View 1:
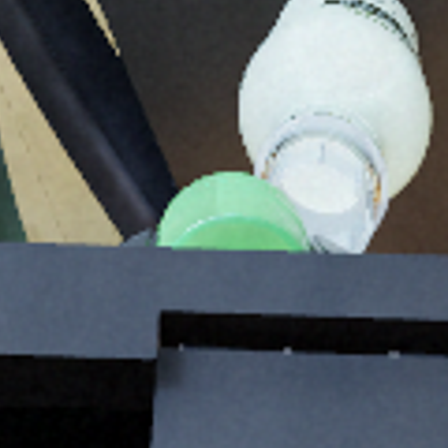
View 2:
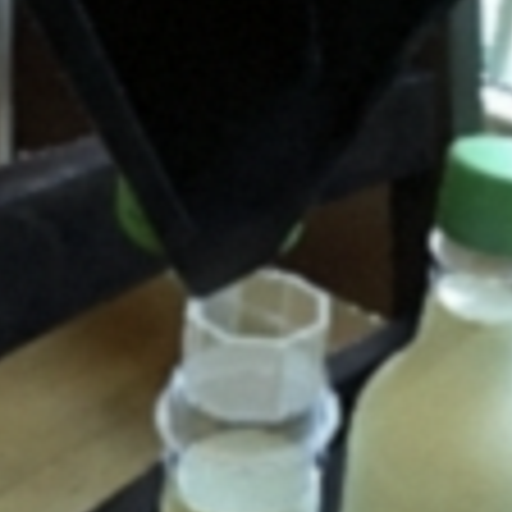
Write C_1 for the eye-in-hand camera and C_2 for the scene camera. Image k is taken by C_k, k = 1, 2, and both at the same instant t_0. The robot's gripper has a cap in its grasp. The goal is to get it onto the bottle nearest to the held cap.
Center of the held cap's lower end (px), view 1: [232, 248]
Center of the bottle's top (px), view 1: [314, 219]
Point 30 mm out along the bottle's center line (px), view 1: [300, 302]
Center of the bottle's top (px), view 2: [260, 305]
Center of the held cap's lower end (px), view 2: [211, 212]
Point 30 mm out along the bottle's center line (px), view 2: [280, 110]
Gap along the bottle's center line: 8.7 mm
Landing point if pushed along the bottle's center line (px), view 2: [207, 264]
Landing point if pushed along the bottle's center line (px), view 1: [240, 227]
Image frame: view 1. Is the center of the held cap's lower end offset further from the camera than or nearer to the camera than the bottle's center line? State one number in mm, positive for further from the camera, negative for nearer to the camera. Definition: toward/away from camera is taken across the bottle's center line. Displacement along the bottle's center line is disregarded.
5.8
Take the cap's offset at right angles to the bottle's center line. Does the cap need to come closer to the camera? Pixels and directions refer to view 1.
Yes.
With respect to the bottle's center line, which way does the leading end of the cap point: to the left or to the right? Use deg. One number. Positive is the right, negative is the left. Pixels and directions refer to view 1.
-10
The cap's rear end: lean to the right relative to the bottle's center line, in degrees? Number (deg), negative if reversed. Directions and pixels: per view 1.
10
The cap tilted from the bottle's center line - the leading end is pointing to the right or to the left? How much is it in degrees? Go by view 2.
4° left
